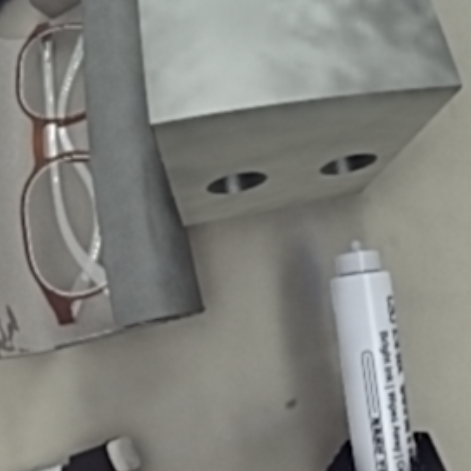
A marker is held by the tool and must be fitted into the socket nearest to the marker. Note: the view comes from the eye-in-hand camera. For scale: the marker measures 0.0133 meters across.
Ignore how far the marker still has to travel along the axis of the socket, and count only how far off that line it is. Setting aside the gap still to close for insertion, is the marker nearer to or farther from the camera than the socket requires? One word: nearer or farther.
nearer

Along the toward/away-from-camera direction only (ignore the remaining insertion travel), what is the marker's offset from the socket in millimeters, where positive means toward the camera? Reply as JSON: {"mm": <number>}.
{"mm": 7.2}

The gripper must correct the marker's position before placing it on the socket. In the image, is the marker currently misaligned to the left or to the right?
To the left

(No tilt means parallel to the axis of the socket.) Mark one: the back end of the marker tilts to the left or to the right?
left
